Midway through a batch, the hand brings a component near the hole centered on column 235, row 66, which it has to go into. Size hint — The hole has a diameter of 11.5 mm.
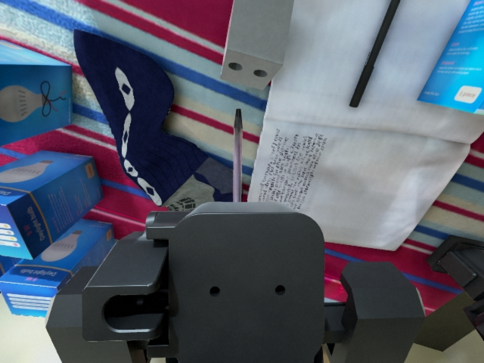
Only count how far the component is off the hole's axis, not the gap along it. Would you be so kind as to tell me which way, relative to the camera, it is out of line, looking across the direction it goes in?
Away from the camera
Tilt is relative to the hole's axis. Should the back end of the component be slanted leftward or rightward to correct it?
It should be slanted leftward.
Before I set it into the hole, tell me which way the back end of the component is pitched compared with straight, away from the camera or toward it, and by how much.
Away from the camera by 9°
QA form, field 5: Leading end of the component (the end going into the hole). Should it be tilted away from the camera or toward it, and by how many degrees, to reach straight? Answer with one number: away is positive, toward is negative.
9°
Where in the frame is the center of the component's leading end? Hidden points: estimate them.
(238, 107)
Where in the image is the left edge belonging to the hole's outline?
(228, 65)
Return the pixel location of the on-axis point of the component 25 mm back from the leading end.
(238, 138)
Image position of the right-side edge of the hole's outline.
(242, 68)
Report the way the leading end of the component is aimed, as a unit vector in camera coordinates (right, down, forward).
[0.02, -0.98, -0.20]
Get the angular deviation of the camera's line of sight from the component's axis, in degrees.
82
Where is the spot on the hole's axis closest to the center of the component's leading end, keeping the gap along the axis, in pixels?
(229, 103)
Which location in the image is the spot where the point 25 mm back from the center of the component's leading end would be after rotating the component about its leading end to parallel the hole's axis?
(233, 137)
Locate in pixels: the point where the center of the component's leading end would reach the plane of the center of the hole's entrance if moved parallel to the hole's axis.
(244, 72)
